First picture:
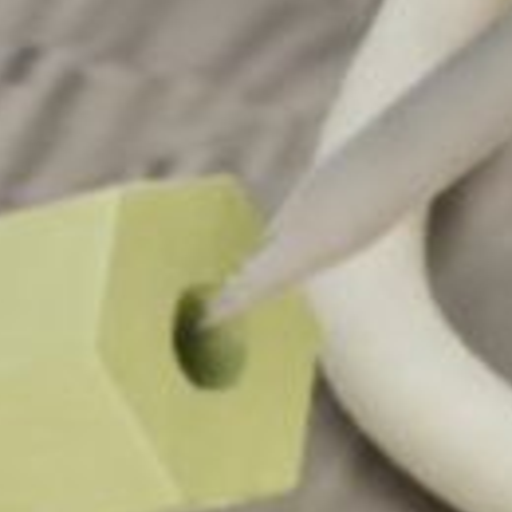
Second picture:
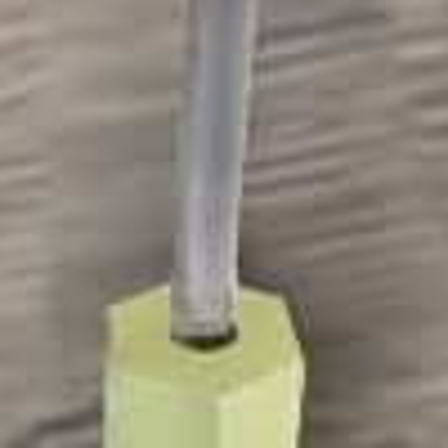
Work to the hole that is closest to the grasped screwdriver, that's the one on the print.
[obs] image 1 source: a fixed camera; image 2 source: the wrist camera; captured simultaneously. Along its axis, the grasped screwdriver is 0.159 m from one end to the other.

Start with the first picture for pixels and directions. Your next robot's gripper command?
Swing the grasped screwdriver's back end 18° down in the image and 6° farther from the camera, pivoting on its leading end. Shift the grasped screwdriver 1.6 mm down in the image. Then push it straight in.
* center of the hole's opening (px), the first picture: [210, 337]
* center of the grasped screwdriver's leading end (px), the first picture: [217, 307]
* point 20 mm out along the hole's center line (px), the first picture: [474, 270]
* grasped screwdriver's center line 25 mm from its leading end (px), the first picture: [474, 99]
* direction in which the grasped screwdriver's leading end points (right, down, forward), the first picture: [-0.60, 0.44, 0.67]
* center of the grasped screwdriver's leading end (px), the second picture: [201, 332]
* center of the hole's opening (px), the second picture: [203, 333]
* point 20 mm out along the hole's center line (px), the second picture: [212, 166]
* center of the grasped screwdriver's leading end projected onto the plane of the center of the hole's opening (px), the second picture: [200, 342]
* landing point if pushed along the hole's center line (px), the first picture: [201, 311]

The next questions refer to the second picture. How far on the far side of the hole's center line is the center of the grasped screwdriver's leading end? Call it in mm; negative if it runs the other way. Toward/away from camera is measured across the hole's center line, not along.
-1.6

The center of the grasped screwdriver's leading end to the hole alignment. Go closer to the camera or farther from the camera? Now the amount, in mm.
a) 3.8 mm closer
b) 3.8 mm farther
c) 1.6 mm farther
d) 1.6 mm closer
c
